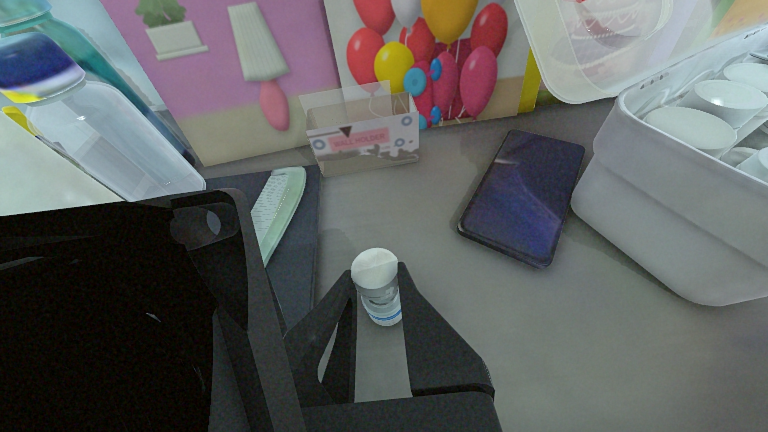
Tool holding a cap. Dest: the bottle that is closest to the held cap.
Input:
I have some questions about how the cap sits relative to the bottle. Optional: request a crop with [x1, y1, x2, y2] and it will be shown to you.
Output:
[330, 230, 430, 330]
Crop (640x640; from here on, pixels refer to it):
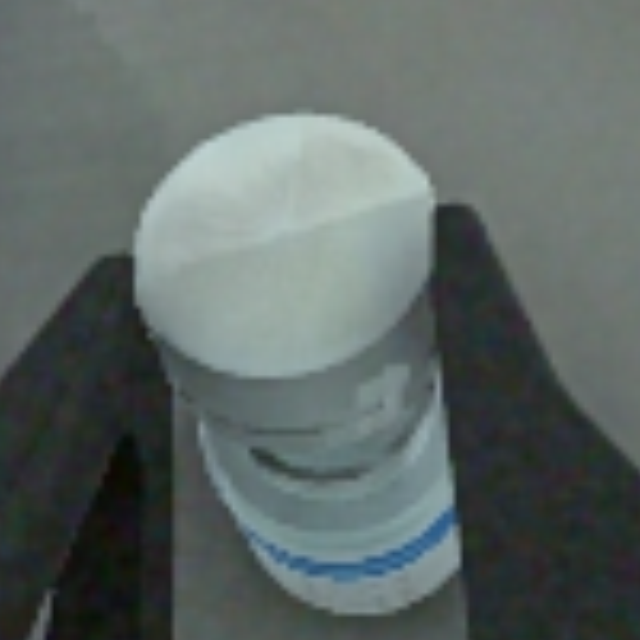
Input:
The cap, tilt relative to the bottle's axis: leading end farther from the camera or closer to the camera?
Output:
closer
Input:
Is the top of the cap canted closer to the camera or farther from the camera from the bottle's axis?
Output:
farther
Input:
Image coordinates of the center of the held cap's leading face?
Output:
(306, 309)
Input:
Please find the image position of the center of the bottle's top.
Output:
(327, 375)
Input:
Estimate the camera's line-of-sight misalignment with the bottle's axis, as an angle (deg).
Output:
20.6 deg
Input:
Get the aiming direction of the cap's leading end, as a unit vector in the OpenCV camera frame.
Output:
[0.15, 0.70, 0.70]
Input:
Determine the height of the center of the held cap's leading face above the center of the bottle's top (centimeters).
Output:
1.65 cm
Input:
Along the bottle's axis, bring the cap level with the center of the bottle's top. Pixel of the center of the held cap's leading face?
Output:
(327, 372)
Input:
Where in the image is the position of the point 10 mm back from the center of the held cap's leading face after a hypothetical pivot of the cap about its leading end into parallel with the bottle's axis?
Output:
(291, 265)
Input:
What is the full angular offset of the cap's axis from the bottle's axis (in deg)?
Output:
9.7 deg
